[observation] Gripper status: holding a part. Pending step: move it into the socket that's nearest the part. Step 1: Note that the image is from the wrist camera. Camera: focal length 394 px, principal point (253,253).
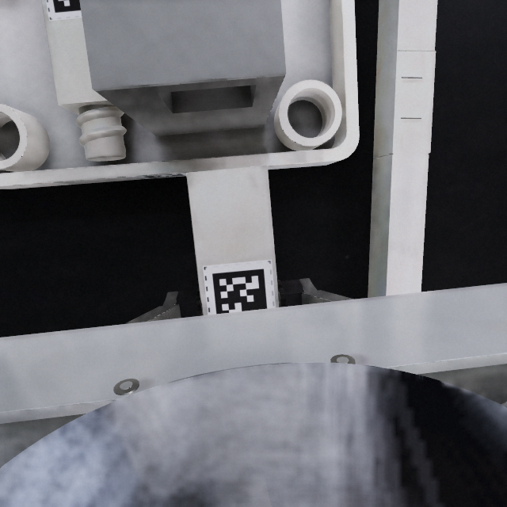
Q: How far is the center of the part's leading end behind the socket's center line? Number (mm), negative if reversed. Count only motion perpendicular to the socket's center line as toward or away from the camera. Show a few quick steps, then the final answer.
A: Leading end at (227,171), socket at (210,100)
Gap along the axis ≈ 27.5 mm
Pushed straight in, it lands at (220,101)
Its miss has a component of 1.1 px away from the viewer
Scale that way ≈ 0.62 px/mm
Offset = 1.1 / 0.62 = 1.8 mm
So: 1.8

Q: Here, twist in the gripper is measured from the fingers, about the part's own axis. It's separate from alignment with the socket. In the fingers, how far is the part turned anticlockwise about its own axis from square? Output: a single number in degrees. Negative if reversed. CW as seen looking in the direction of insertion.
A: 1

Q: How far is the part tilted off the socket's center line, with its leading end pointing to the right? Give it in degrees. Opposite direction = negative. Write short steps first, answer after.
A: Leading end at (227,171)
50 mm back along its center line: (239,292)
If it were straight, that would be at (239,292)
The difference has a component of 0.1 px to the right
At about 2.37 px/mm, that's 0.1 / 2.37 = 0.0 mm
Its rear end leans asin(0.0 / 50) = 0° that way
So: 0

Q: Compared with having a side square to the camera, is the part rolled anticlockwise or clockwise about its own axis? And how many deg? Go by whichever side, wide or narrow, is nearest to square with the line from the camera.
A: 1° anticlockwise

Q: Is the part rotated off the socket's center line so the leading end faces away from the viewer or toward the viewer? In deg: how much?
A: 1° away

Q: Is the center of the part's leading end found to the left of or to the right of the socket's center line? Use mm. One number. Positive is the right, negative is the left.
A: 4.1

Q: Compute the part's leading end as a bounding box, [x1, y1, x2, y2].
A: [185, 165, 267, 177]

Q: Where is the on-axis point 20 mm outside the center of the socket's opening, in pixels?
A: (215,153)

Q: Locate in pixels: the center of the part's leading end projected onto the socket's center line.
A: (217,172)
